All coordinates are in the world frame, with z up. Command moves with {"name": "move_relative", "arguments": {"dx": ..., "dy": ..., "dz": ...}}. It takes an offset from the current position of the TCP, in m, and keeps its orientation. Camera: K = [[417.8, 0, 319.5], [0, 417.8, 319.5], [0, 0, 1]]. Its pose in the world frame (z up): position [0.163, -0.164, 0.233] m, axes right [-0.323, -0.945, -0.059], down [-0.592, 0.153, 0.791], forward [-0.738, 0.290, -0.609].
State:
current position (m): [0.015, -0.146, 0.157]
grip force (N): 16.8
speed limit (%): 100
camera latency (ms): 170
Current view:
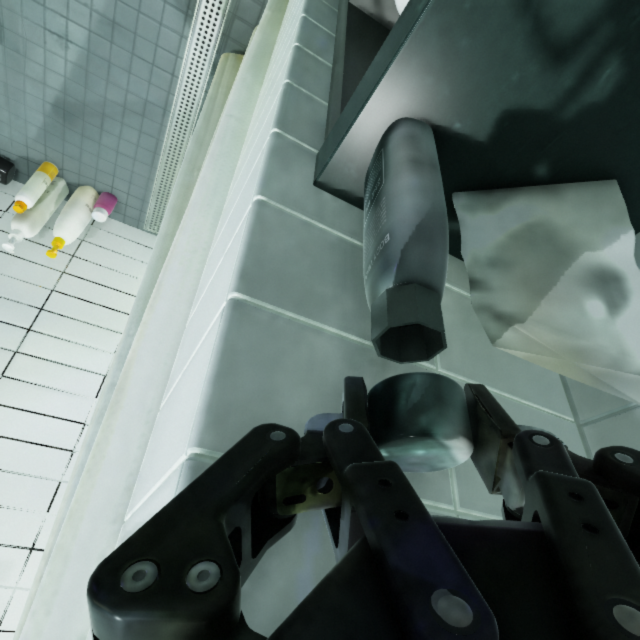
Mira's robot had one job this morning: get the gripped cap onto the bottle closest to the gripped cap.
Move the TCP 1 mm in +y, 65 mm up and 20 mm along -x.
{"name": "move_relative", "arguments": {"dx": -0.020, "dy": 0.001, "dz": 0.065}}
